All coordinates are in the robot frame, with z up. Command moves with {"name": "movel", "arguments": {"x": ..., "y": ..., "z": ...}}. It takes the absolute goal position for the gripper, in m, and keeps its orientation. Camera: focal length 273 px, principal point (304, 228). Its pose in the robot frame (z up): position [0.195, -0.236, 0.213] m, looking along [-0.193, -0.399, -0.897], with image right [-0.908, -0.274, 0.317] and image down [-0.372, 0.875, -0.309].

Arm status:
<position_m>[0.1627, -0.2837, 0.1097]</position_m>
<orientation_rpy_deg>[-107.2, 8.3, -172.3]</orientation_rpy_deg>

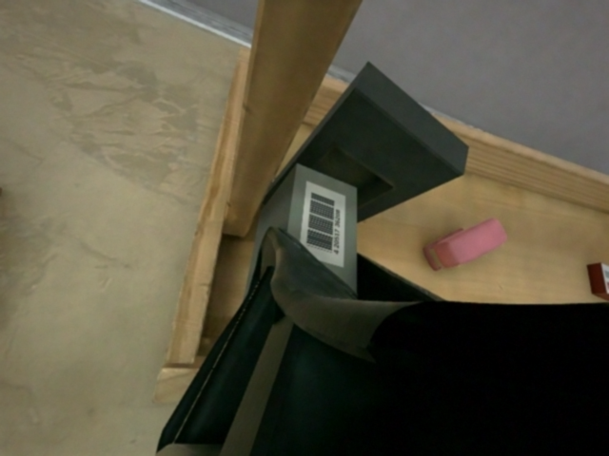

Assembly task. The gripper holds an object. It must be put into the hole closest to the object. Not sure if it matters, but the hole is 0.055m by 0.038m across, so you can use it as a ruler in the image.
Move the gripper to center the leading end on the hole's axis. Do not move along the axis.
{"name": "movel", "arguments": {"x": 0.1492, "y": -0.2821, "z": 0.1126}}
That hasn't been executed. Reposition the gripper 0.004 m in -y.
{"name": "movel", "arguments": {"x": 0.1627, "y": -0.2877, "z": 0.1097}}
